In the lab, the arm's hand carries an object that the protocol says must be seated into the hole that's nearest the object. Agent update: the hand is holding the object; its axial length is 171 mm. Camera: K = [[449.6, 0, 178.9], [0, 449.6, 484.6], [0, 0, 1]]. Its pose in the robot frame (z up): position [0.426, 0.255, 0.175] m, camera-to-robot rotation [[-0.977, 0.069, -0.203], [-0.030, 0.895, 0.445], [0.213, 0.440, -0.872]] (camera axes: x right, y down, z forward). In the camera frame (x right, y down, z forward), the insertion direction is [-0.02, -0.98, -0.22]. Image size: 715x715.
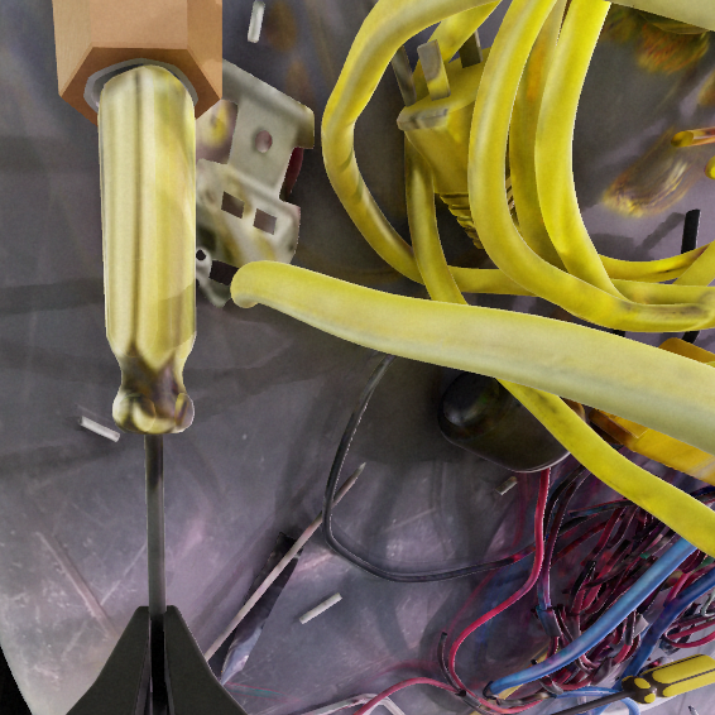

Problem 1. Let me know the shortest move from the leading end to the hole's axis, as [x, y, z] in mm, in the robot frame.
[0.2, 1.2, -4.9]
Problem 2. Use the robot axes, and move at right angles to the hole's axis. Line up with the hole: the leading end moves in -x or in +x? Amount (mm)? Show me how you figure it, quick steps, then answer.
Move right ≈ -1.0 mm, along [-0.99, -0.04, 0.15]
Move away from the camera ≈ 5.0 mm, along [-0.16, 0.24, -0.96]
x: -1.0 × -0.99 + 5.0 × -0.16 = 0.2 mm
Final answer: +x, 0.2 mm
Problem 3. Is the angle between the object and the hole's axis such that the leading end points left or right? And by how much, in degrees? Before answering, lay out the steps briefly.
Leading end at (145, 83)
50 mm back along its center line: (152, 359)
If it were straight, that would be at (155, 360)
The difference has a component of 3.0 px left
At about 4.79 px/mm, that's 3.0 / 4.79 = 0.6 mm
Its back end leans asin(0.6 / 50) = 1° that way, so its leading end points right
Final answer: Right, 1 deg
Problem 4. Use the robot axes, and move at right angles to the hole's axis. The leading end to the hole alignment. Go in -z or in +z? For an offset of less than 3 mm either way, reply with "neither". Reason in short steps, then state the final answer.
Move right ≈ -1.0 mm, along [-0.99, -0.04, 0.15]
Move away from the camera ≈ 5.0 mm, along [-0.16, 0.24, -0.96]
z: -1.0 × 0.15 + 5.0 × -0.96 = -5.0 mm
Final answer: -z
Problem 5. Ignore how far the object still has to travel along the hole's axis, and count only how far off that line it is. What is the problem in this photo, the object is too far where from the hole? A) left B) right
B
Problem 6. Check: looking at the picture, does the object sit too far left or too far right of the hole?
Too far right
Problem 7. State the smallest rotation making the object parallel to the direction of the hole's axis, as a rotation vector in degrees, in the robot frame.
[-2, 0, 1]
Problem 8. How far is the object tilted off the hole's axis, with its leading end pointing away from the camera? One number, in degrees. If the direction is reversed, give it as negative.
2
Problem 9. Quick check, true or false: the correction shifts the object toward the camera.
False
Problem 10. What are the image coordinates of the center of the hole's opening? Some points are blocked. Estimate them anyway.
(141, 98)
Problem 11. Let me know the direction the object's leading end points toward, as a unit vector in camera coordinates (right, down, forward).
[-0.01, -0.98, -0.18]
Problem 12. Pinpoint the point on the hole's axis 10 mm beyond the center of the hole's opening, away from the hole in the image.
(143, 155)
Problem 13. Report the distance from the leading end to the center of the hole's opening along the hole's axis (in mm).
0.2 mm
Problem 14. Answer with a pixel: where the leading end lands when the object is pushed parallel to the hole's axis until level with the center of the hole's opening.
(145, 81)
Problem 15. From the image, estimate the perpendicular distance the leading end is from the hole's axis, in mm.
5.1 mm
